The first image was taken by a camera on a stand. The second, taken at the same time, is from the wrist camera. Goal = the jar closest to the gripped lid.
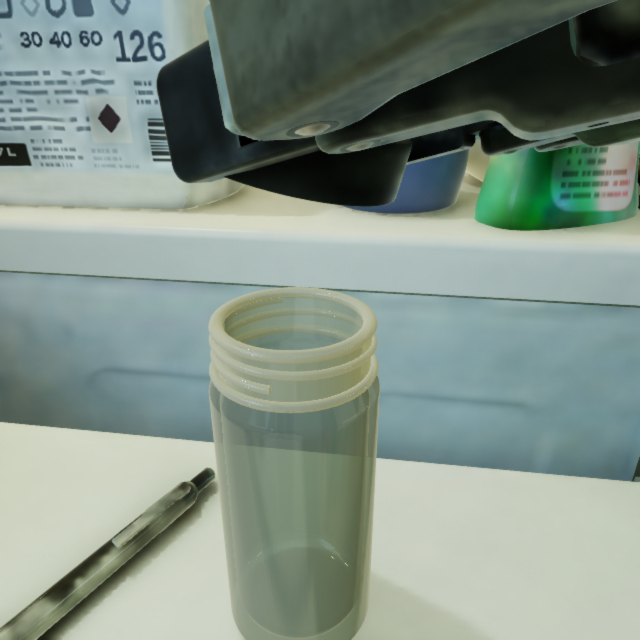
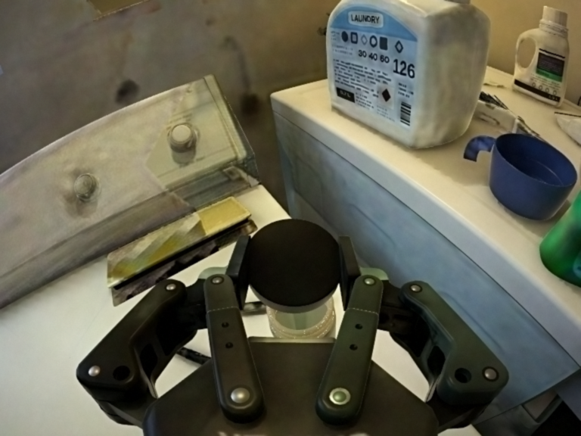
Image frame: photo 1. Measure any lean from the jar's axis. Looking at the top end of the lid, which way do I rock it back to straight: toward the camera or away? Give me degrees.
Away from the camera, 3.0°
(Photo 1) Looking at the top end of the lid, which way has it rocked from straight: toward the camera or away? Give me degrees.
Toward the camera, 3.0°
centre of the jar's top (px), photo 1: [293, 314]
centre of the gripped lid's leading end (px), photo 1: [289, 169]
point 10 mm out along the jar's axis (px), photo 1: [292, 278]
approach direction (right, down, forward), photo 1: [0.01, 0.91, 0.42]
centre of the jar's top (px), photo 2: [299, 303]
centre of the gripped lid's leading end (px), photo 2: [293, 269]
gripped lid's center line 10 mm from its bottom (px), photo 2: [293, 261]
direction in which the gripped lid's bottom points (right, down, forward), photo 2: [0.00, 0.57, 0.82]
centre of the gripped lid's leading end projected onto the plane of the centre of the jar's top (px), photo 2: [299, 303]
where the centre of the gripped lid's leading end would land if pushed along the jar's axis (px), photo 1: [293, 314]
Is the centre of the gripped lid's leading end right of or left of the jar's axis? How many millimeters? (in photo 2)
right, 0.1 mm
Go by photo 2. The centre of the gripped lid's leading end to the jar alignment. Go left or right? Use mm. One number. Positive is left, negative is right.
0.1
